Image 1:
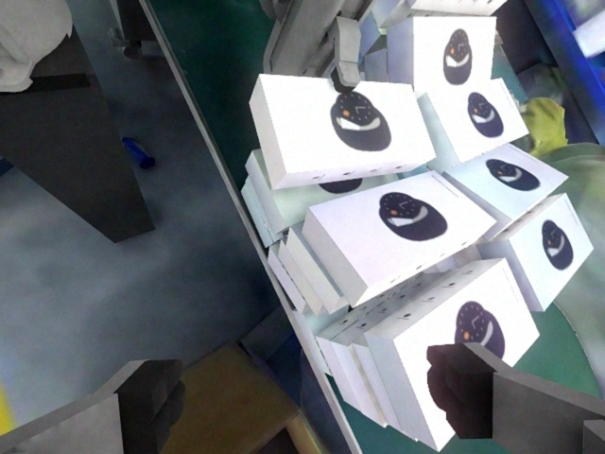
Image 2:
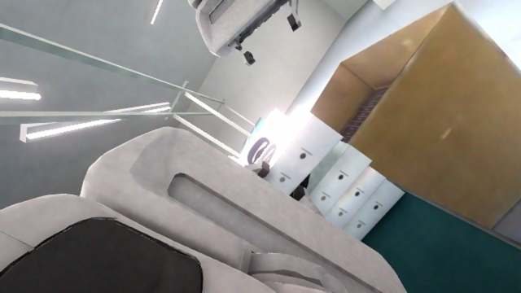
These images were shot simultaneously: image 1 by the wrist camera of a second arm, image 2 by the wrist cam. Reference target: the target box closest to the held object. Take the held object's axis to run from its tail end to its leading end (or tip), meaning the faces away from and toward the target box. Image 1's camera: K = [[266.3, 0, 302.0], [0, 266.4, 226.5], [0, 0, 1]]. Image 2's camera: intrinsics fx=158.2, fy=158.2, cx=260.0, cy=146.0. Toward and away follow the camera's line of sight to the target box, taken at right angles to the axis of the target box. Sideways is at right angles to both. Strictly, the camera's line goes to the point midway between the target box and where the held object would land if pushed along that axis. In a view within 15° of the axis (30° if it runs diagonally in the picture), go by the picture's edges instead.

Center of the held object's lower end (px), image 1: [339, 141]
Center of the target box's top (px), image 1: [335, 168]
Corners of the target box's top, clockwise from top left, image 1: [252, 149], [373, 122], [400, 182], [285, 228]
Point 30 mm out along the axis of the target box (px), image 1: [351, 155]
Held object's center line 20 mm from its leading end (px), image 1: [350, 129]
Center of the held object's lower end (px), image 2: [284, 176]
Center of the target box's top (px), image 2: [296, 184]
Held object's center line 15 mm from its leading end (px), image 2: [275, 170]
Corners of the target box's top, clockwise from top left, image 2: [320, 133], [349, 144], [266, 248], [263, 209]
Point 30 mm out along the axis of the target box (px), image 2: [279, 173]
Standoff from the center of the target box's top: 27.8 mm
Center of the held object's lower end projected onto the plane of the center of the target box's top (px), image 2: [301, 187]
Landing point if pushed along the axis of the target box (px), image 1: [325, 154]
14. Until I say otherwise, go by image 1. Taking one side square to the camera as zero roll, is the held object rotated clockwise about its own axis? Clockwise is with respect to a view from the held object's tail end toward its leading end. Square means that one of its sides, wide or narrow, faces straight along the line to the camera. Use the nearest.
Yes
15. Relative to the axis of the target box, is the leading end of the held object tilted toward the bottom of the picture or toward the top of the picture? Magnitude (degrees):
0°
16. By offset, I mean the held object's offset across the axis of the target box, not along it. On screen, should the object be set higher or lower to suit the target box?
lower
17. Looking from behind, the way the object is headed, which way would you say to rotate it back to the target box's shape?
Counterclockwise.
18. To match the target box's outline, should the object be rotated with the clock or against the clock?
against
